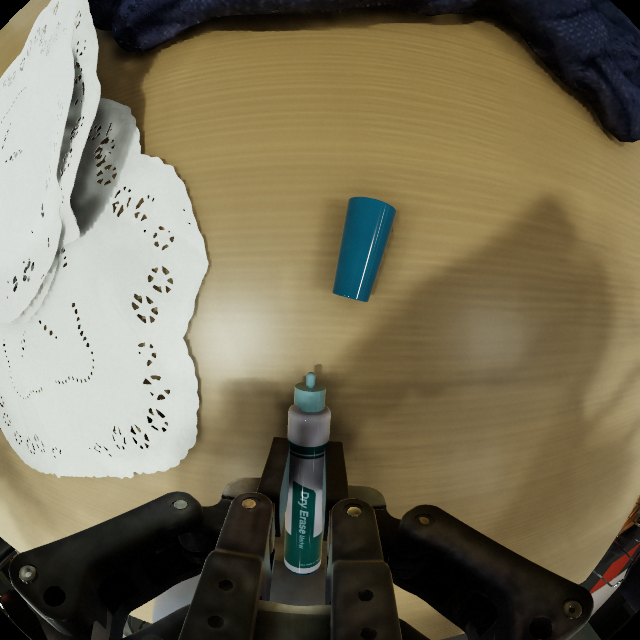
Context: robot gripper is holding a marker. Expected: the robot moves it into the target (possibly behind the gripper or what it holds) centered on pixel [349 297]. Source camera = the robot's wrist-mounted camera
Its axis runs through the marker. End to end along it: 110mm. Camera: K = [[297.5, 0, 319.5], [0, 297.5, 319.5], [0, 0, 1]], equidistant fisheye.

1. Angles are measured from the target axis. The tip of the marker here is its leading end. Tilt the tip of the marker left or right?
Right
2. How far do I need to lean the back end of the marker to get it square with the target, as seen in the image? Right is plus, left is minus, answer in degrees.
-11°
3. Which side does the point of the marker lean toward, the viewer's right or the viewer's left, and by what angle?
The viewer's left, 11°
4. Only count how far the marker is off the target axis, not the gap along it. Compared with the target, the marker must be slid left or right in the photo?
Right
